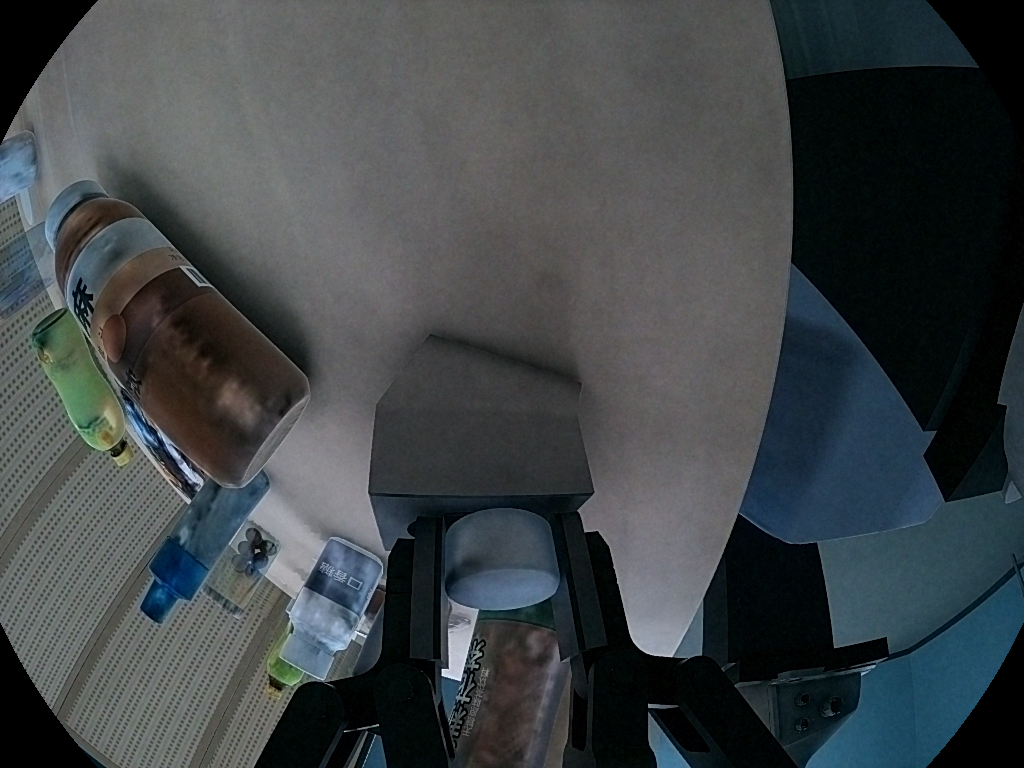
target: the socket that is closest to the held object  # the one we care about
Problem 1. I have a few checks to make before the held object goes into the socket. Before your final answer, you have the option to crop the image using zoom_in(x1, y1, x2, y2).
zoom_in(320, 388, 700, 768)
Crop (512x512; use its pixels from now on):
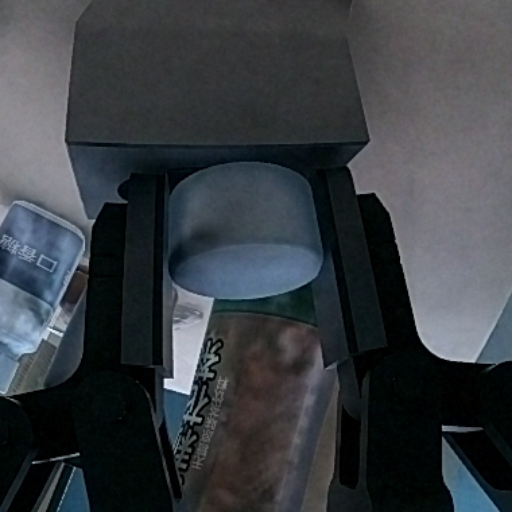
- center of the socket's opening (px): x=193, y=191
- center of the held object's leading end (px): x=241, y=199
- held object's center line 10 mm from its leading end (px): x=244, y=242
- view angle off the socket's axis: 73 degrees
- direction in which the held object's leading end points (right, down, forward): [-0.09, -0.60, 0.80]
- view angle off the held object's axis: 59 degrees
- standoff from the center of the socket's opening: 5 mm
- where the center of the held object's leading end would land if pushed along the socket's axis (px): x=239, y=179
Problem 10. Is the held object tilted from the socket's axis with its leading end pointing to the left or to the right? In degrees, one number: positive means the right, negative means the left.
1
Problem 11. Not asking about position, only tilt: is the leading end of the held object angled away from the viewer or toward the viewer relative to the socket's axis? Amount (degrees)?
15 degrees away
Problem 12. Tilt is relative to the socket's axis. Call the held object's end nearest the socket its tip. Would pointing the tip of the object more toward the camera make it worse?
No
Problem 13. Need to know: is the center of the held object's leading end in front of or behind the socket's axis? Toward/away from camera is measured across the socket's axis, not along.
in front
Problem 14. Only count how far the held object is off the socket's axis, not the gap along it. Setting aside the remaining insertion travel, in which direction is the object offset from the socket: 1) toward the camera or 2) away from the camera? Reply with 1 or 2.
1
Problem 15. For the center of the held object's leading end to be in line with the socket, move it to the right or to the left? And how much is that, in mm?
10 mm left
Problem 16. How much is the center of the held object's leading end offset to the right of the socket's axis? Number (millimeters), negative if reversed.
10
